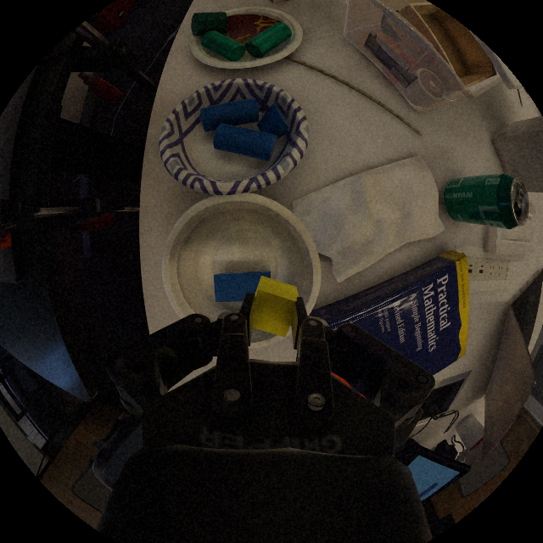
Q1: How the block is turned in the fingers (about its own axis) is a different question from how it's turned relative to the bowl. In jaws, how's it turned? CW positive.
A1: +15°
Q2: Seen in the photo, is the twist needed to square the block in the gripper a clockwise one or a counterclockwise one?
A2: It's a counterclockwise twist.
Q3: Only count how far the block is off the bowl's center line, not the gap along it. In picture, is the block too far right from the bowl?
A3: Yes
